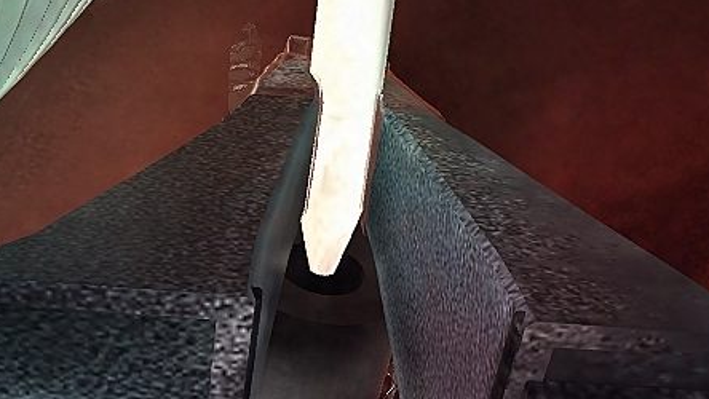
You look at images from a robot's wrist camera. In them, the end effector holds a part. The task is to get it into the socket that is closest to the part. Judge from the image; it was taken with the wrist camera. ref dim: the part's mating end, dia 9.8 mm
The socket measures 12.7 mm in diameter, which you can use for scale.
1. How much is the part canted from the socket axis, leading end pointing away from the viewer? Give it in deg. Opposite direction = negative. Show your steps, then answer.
Leading end at (322, 269)
30 mm back along its center line: (348, 67)
If it were straight, that would be at (370, 82)
The difference has a component of 11.2 px away from the viewer
At about 3.31 px/mm, that's 11.2 / 3.31 = 3.4 mm
Its rear end leans asin(3.4 / 30) = 7° that way, so its leading end points toward the viewer
So: -7

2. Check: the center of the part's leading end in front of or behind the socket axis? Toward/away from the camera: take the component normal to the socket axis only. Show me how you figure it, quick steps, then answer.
Leading end at (322, 269), socket at (321, 268)
Gap along the axis ≈ 3.3 mm
Pushed straight in, it lands at (317, 288)
Its miss has a component of 20.5 px toward the viewer
Scale that way ≈ 3.99 px/mm
Offset = 20.5 / 3.99 = 5.1 mm
So: In front

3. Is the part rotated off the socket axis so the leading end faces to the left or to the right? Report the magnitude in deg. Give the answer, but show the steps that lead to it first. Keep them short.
Leading end at (322, 269)
30 mm back along its center line: (348, 67)
If it were straight, that would be at (370, 82)
The difference has a component of 25.7 px to the left
At about 7.65 px/mm, that's 25.7 / 7.65 = 3.4 mm
Its rear end leans asin(3.4 / 30) = 7° that way, so its leading end points to the right
So: Right, 7°

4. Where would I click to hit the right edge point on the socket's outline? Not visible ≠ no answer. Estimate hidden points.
(364, 279)

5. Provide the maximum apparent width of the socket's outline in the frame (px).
88 px

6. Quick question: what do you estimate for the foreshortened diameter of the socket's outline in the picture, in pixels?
49 px

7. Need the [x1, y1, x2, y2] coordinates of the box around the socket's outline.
[278, 242, 364, 295]

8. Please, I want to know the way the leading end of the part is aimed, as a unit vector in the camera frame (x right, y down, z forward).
[-0.14, 0.93, 0.34]

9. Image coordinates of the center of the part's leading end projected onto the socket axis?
(326, 249)
